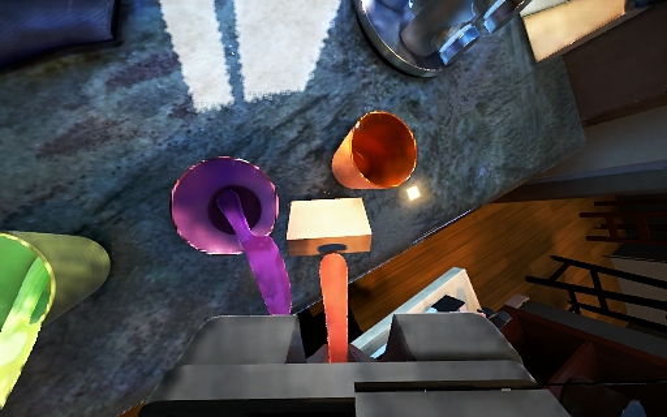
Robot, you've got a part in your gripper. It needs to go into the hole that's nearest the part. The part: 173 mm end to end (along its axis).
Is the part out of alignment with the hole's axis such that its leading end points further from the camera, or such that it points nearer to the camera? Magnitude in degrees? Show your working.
Leading end at (333, 254)
50 mm back along its center line: (337, 314)
If it were straight, that would be at (337, 310)
The difference has a component of 5.1 px further from the camera
At about 0.77 px/mm, that's 5.1 / 0.77 = 6.6 mm
Its rear end leans asin(6.6 / 50) = 8° that way, so its leading end points nearer to the camera
Answer: Nearer, 8°
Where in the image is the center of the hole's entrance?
(332, 247)
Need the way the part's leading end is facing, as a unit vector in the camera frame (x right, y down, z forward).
[-0.06, -0.69, 0.72]
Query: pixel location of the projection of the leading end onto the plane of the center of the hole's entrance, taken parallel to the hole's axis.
(332, 247)
